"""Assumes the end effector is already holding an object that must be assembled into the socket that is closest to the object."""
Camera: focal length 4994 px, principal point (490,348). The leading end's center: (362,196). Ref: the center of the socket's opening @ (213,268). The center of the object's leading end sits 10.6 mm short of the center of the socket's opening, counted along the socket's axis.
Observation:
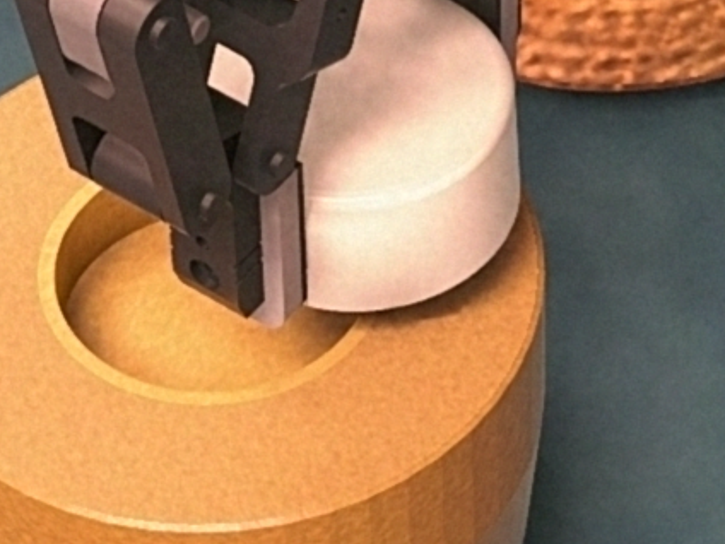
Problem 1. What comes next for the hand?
Tilt the object's tail end 2.4 degrees toward the camera, pivoting on its leading end. Shift the object 27 mm left and 5 mm toward the camera. Then slide it straight in.
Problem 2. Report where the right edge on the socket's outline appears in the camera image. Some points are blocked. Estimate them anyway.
(373,259)
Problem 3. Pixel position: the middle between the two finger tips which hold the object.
(351,175)
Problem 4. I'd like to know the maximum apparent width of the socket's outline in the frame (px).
319
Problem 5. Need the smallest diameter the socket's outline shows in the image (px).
240
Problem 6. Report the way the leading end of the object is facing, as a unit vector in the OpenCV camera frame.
[0.04, 0.67, 0.74]
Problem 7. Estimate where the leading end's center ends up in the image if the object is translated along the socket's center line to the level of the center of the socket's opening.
(364,237)
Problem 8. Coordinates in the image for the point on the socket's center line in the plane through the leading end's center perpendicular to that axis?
(210,228)
